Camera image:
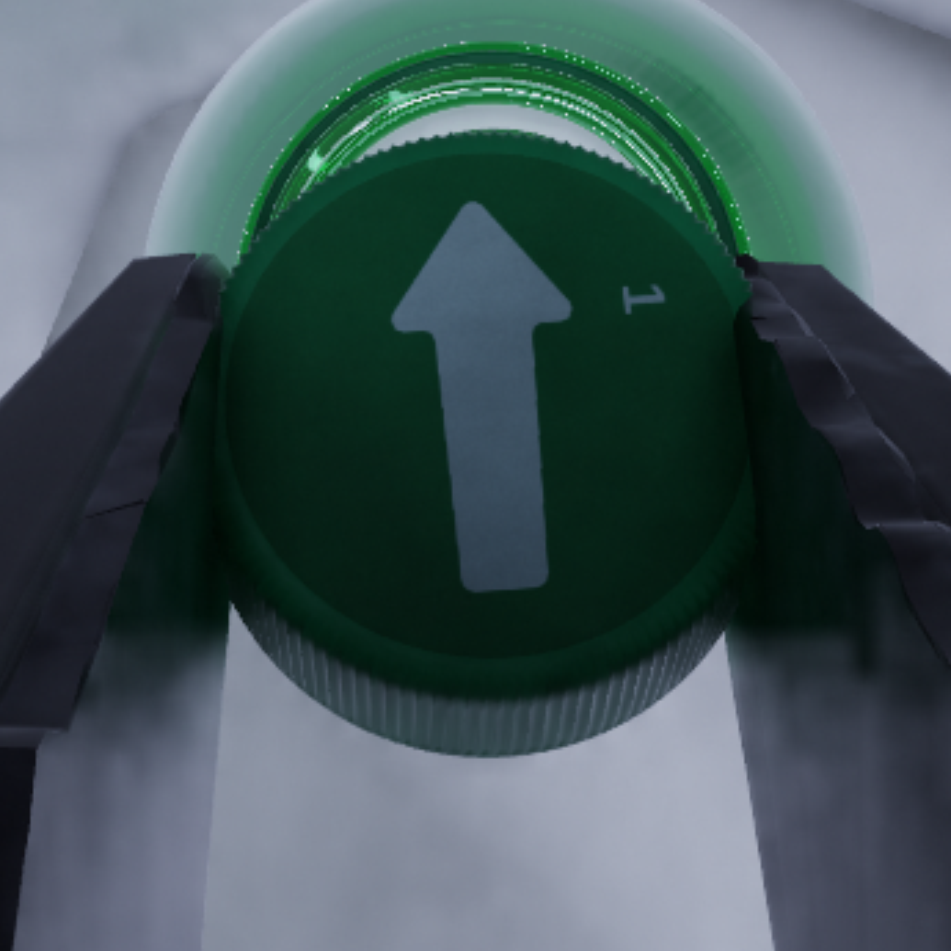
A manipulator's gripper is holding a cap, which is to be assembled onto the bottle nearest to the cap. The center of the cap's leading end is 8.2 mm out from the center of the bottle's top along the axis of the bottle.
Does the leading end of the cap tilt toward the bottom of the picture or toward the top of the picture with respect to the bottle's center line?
Down
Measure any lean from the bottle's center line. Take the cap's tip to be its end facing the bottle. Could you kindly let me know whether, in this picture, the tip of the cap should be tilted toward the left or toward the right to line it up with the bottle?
The tip should be tilted toward the right.
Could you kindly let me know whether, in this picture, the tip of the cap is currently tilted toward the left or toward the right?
The tip is tilted toward the left.
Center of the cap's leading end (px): [484, 473]
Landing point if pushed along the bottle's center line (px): [486, 466]
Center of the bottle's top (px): [491, 295]
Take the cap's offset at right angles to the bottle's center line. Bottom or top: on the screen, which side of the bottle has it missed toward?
bottom
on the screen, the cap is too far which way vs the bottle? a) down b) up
a
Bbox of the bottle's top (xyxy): [272, 77, 710, 517]
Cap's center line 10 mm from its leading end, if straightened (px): [481, 482]
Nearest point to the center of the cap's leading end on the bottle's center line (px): [489, 292]
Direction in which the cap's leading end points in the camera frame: [0.00, 0.47, 0.88]
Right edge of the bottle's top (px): [712, 295]
